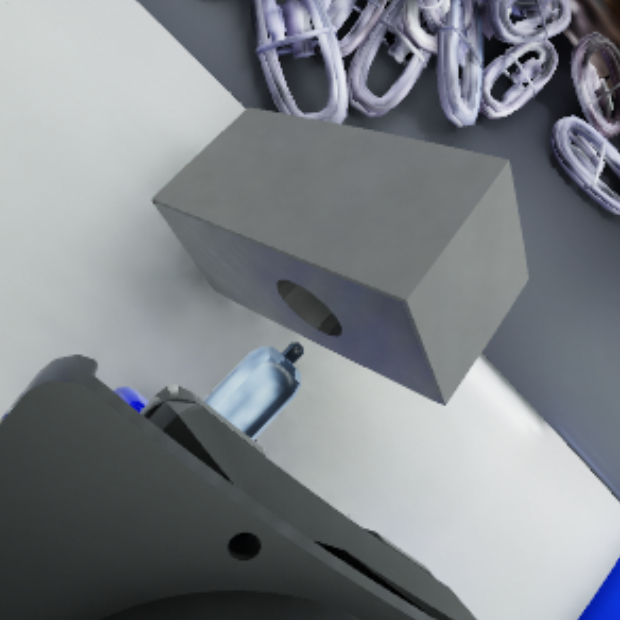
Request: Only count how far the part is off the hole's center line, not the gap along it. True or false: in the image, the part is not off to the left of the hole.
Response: True
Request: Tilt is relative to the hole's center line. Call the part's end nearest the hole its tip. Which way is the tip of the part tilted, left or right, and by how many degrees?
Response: Right, 4 degrees
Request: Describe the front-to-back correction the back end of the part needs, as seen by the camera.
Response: Leaning toward the camera
